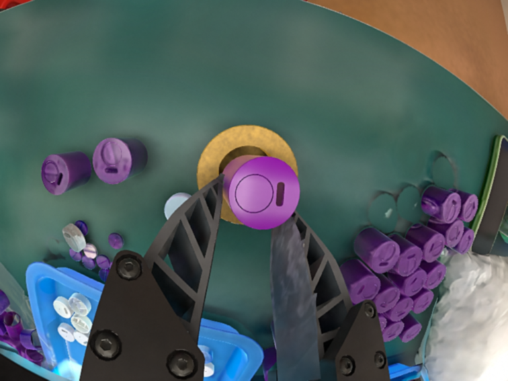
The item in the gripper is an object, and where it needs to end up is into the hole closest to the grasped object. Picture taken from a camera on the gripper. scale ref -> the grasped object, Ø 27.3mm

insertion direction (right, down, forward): [-0.10, -0.22, 0.97]
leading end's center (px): (248, 183)
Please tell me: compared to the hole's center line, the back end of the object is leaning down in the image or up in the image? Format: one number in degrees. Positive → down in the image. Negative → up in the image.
-3
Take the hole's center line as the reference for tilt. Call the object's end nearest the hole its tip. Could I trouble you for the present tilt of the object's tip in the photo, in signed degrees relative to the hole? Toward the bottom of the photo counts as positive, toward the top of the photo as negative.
+3°
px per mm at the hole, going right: 2.0
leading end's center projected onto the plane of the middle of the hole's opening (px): (247, 181)
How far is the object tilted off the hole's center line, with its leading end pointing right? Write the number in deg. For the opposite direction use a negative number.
-8
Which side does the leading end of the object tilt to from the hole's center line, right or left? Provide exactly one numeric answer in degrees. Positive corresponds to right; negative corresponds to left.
-8
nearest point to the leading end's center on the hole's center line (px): (249, 178)
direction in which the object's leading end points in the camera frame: [-0.23, -0.16, 0.96]
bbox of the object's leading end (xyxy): [220, 155, 275, 210]
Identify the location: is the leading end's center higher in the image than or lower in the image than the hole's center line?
lower
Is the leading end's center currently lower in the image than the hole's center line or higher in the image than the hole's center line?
lower
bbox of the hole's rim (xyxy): [217, 145, 278, 206]
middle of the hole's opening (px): (248, 176)
